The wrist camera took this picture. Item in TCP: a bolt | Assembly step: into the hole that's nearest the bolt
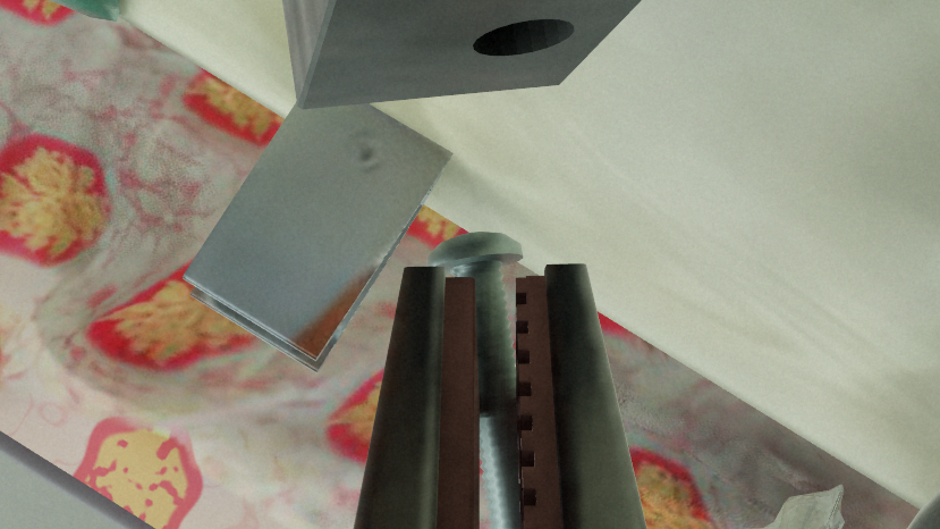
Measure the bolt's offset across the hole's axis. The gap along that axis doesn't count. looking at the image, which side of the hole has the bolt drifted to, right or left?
left
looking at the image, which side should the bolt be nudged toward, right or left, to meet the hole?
right
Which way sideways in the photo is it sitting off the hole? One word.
left
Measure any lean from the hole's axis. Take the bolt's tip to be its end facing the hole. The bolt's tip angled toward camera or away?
away
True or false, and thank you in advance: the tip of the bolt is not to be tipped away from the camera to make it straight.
True
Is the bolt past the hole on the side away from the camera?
Yes
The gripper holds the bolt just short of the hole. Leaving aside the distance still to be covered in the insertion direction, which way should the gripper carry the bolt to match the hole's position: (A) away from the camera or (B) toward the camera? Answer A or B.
B
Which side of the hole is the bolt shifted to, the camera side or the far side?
The far side, 3.0 mm.
